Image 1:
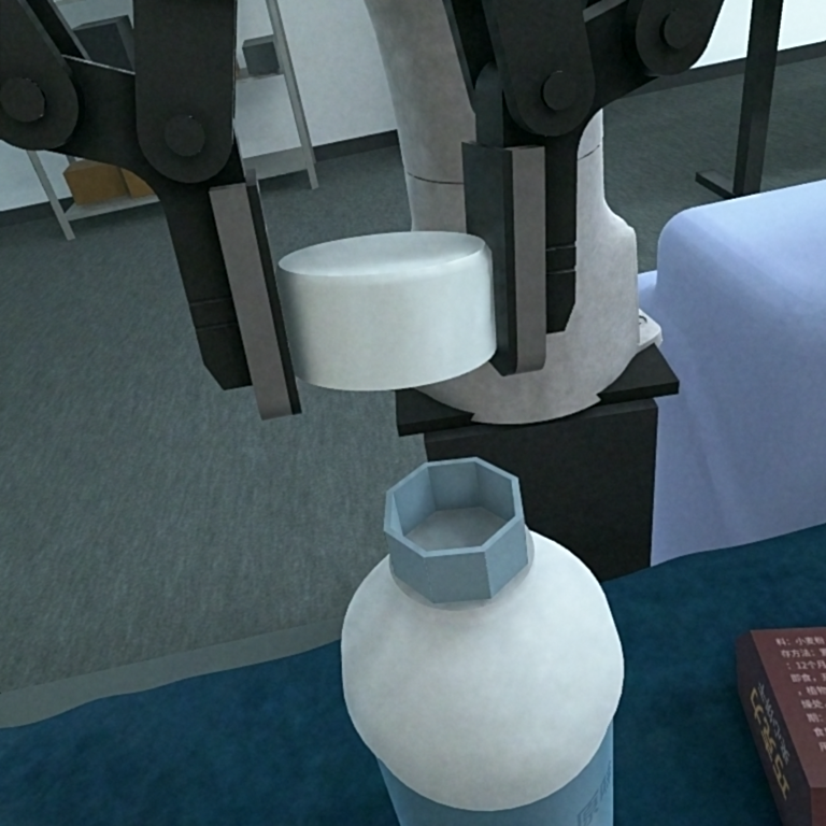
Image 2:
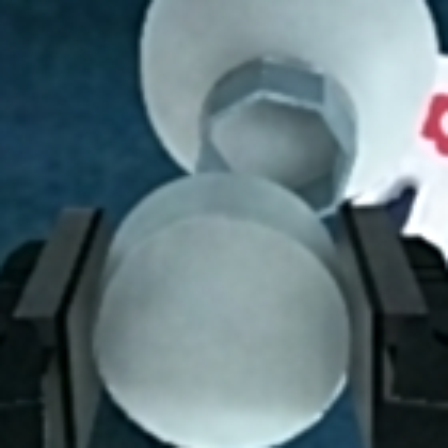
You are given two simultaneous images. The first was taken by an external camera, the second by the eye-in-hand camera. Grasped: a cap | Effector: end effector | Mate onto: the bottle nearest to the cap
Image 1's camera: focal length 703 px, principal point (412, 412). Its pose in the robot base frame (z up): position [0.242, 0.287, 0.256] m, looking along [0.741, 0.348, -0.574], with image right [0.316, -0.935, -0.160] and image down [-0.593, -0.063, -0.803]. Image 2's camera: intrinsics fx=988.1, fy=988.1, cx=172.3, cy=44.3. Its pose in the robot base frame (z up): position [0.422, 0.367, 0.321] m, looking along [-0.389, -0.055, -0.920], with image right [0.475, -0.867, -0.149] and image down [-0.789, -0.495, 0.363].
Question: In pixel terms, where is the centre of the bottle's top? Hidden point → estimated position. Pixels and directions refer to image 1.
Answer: (451, 503)
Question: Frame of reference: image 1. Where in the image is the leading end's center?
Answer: (393, 351)
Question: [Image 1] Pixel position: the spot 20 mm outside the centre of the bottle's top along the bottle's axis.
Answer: (438, 427)
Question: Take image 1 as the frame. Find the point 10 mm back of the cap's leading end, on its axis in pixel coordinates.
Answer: (387, 295)
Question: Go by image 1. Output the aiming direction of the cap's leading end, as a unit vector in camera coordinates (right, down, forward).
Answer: [0.09, 0.91, 0.40]
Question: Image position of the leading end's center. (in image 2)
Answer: (222, 285)
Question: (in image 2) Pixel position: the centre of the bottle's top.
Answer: (273, 164)
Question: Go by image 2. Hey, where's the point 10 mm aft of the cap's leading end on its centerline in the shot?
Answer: (222, 315)
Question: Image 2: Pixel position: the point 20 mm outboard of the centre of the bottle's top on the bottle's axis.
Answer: (267, 220)
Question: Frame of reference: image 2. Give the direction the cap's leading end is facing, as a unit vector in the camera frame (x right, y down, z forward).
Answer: [0.05, -0.19, 0.98]
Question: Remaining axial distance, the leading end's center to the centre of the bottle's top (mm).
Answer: 38.7 mm
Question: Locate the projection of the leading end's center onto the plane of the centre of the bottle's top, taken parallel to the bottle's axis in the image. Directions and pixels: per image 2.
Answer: (243, 164)
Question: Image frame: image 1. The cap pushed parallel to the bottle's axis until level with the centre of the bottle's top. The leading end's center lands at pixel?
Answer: (426, 511)
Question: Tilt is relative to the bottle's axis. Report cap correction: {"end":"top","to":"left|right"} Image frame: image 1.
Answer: {"end":"top","to":"left"}
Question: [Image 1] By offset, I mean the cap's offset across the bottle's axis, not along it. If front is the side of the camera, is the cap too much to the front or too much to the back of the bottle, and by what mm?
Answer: Too much to the front, 0.8 mm.
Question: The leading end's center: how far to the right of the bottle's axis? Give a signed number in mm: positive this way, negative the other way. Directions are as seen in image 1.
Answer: -5.5
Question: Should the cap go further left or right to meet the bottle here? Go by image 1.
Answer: right
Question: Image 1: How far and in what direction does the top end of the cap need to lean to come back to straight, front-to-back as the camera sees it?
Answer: 11° toward the camera
